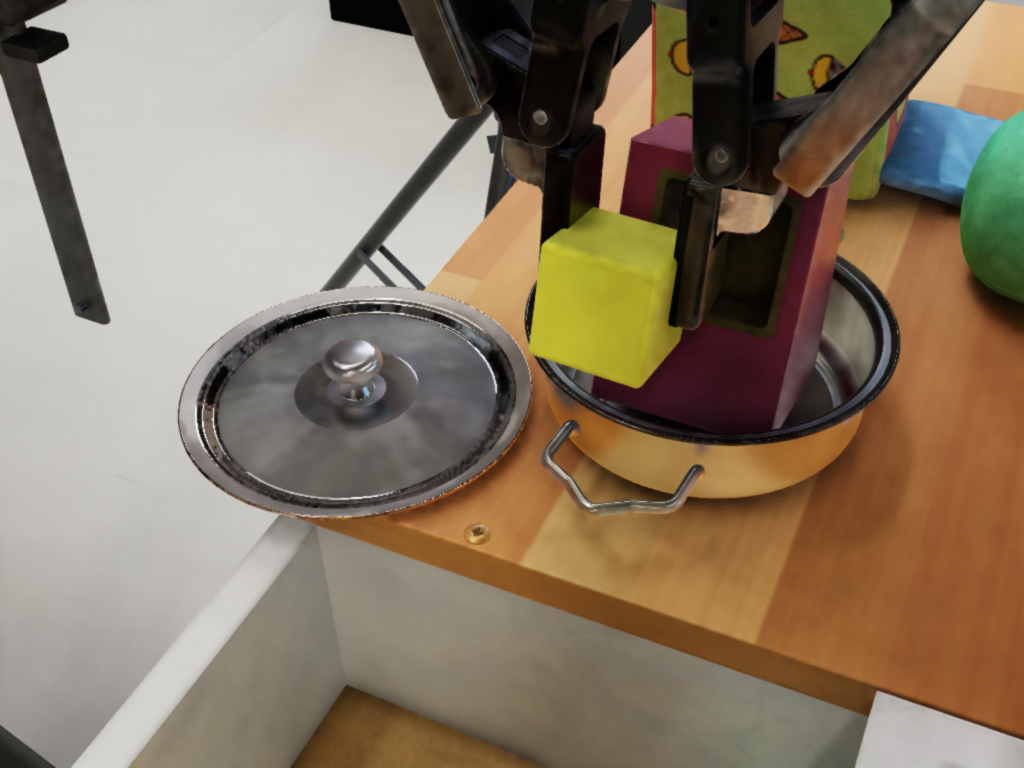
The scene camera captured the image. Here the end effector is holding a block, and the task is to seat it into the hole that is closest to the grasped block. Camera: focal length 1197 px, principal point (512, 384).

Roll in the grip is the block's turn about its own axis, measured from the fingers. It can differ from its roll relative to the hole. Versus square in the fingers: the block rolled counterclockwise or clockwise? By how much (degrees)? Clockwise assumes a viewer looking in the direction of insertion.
Clockwise, 1 degree

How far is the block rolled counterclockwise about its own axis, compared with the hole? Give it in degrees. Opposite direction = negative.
-1

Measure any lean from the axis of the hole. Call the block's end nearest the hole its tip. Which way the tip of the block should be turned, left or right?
It should be turned to the left.

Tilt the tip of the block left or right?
Left

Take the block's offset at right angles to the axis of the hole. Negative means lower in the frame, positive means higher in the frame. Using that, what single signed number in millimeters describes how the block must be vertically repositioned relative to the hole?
+5 mm

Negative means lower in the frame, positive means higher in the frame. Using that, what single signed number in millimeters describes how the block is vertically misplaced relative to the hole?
-5 mm

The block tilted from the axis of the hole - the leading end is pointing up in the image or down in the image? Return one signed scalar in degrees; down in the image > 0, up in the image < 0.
-5

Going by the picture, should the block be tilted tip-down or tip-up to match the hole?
tip-down

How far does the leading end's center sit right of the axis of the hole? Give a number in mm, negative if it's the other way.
-18

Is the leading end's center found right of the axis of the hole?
No

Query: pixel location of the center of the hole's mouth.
(716, 253)

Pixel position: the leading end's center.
(635, 273)

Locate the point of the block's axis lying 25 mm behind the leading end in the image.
(597, 311)

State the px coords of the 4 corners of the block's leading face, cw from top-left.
(590, 203), (702, 234), (681, 343), (574, 310)

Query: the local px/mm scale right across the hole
4.0

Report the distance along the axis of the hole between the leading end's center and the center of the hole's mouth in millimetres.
9 mm

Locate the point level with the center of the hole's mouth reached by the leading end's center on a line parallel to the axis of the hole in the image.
(647, 264)
